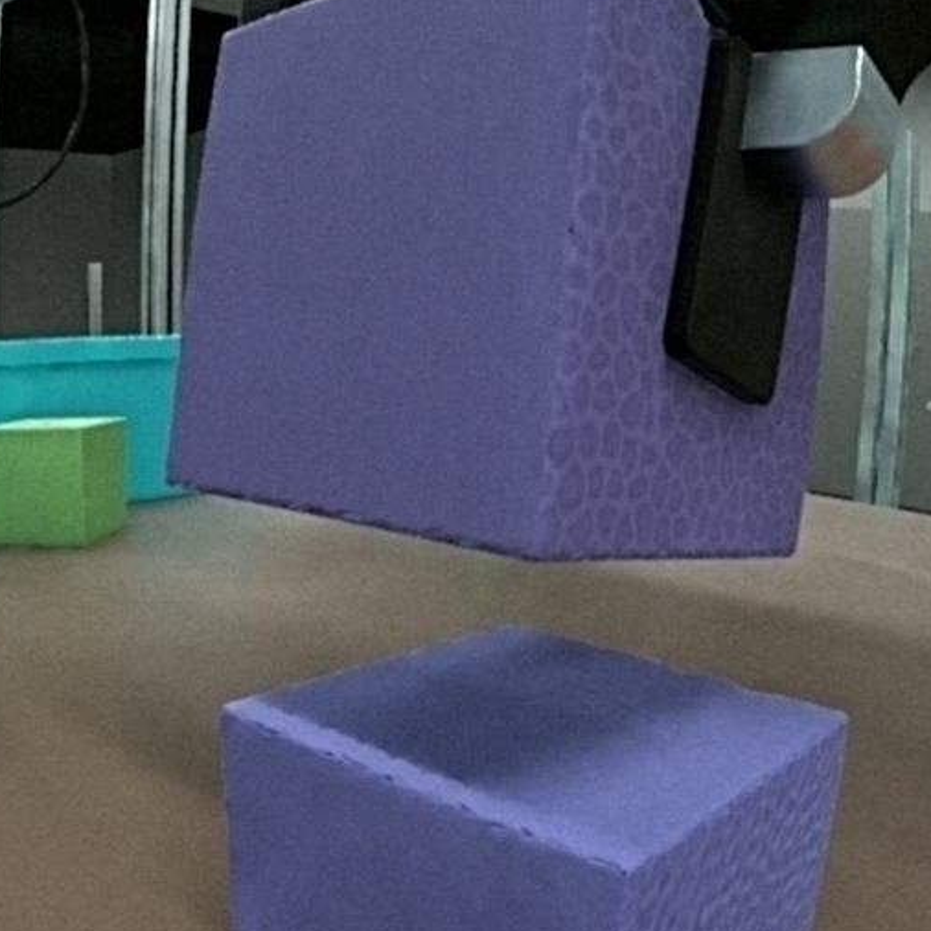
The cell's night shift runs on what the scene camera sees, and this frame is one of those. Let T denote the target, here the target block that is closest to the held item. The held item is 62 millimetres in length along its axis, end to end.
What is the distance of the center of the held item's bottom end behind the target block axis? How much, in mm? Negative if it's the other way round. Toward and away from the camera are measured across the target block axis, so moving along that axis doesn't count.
3
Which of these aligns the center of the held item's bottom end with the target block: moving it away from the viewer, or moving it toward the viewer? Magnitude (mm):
Toward, 3 mm
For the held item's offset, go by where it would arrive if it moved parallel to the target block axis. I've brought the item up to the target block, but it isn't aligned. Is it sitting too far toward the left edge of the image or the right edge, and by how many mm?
The left edge, 9 mm
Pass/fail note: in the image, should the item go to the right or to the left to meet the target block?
To the right
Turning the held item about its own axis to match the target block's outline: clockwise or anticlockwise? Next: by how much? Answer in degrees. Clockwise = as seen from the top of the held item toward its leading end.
Anticlockwise, 1°
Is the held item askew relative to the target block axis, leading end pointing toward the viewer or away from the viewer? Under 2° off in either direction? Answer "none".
Toward
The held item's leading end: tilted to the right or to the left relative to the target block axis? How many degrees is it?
Left, 4°
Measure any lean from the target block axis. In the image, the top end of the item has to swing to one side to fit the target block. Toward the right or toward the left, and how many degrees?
Toward the left, 4°
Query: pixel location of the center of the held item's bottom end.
[487, 519]
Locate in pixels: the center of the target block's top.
[550, 708]
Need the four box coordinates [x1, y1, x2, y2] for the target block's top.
[214, 617, 855, 878]
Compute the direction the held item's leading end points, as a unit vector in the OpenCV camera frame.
[-0.11, 0.98, 0.19]
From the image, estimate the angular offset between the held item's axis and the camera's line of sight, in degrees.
85°
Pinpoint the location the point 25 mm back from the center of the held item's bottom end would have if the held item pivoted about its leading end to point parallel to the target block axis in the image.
[495, 321]
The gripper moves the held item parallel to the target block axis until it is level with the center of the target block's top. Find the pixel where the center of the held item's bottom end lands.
[479, 697]
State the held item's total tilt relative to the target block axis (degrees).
7°
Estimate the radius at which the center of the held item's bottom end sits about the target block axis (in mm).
10 mm
